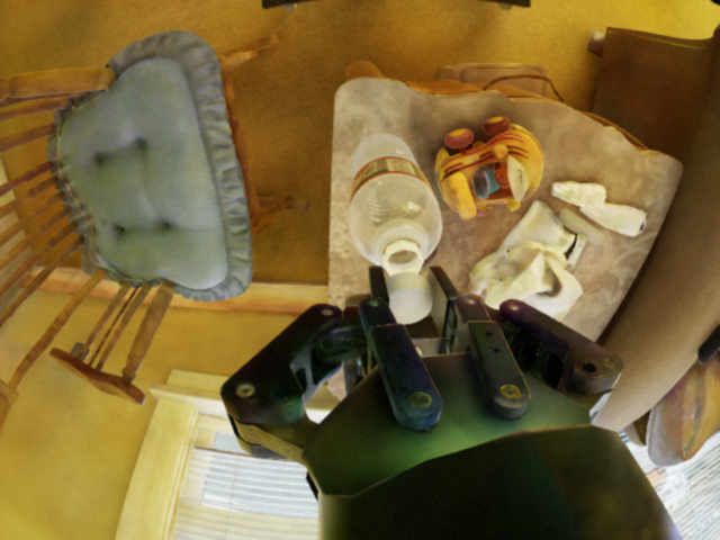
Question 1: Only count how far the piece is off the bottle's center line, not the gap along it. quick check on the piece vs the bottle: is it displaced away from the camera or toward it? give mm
away from the camera, 5.6 mm

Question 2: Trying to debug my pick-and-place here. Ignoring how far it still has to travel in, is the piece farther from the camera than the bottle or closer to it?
Farther

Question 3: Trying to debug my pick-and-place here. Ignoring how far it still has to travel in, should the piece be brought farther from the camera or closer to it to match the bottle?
Closer

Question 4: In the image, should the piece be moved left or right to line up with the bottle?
Right

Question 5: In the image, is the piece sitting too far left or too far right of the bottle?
Left

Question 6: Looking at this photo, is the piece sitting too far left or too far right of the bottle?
It's sitting too far left.
